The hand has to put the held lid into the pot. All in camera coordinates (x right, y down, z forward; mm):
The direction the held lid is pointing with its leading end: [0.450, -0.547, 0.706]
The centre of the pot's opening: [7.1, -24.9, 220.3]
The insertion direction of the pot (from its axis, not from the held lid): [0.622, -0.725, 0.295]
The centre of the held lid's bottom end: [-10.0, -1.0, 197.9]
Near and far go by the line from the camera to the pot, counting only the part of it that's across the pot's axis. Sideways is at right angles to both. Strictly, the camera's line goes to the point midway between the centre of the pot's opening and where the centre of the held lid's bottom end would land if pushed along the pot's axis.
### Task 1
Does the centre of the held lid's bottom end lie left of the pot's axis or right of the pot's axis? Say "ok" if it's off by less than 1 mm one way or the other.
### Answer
Right

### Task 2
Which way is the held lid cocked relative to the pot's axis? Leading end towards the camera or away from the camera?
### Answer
Away

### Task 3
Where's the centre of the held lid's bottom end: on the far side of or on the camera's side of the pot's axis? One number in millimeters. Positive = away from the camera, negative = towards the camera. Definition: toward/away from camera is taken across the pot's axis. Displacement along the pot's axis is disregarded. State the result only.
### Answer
-12.8
